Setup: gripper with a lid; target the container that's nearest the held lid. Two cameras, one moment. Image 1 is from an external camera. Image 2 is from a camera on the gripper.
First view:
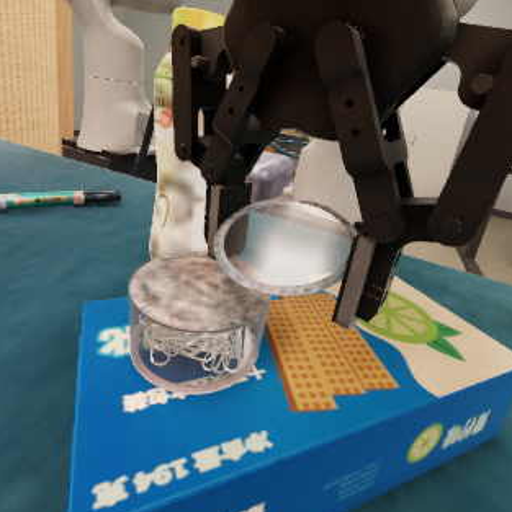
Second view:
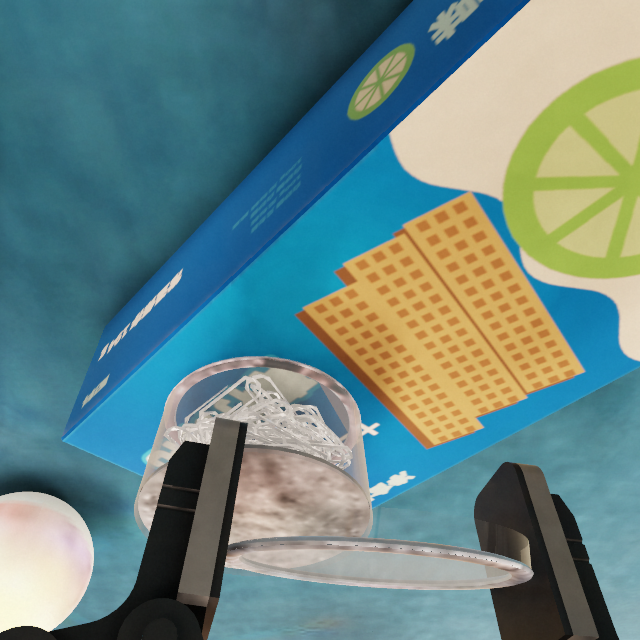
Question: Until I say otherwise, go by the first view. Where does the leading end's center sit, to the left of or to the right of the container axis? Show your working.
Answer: Leading end at x=285, y=248, container at x=203, y=283
Gap along the axis ≈ 16.8 mm
Pushed straight on, it lands at x=279, y=281
Its miss has a component of 75.1 px right
Scale that way ≈ 2.32 px/mm
Offset = 75.1 / 2.32 = 32.4 mm
So: right
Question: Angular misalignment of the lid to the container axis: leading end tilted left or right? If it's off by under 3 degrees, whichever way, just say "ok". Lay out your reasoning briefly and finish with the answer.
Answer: Leading end at x=285, y=248
10 mm back along its center line: x=285, y=229
If it were straight, that would be at x=289, y=226
The difference has a component of 4.3 px left
At about 2.39 px/mm, that's 4.3 / 2.39 = 1.8 mm
Its rear end leans asin(1.8 / 10) = 10° that way, so its leading end points right
So: right
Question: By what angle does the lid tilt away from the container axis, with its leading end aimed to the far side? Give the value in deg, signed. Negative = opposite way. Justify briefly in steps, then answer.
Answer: If it were straight, the lid would be seen about 65° from end-on
It's seen about 48° from end-on
Its rear end leans 65 - 48 = 17° to the near side, so its leading end points to the far side
So: 17
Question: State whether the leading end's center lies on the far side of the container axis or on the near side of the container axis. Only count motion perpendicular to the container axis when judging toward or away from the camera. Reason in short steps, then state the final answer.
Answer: The first view: leading end at x=285, y=248, container at x=203, y=283
The second view: leading end at x=373, y=538, container at x=255, y=517
Let g be the gap along the axis, d the offset away from the first view's camera, and s the offset to the right in the first view
s ≈ 32.4 mm
In the first view it looks 17.2 mm out along the axis: 0.84 g + 0.54 d - 0.07 s = 17.2
In the second view it looks 2.8 mm out along the axis: 0.87 g - 0.44 d - 0.23 s = 2.8
Solving: g = 16.8 mm, d = 9.9 mm
So: far side
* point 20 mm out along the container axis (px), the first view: x=207, y=240
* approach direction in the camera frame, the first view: [-0.14, 0.95, 0.29]
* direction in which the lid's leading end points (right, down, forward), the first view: [0.06, 0.84, 0.54]
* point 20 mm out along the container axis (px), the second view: x=248, y=599
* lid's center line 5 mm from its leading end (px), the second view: x=372, y=564
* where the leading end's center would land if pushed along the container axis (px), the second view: x=367, y=468
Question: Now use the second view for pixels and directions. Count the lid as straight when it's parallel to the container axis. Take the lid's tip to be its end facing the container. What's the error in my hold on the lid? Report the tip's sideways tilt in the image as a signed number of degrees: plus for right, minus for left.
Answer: 4°
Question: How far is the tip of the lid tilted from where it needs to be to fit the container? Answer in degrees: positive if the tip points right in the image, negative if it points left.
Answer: +4°
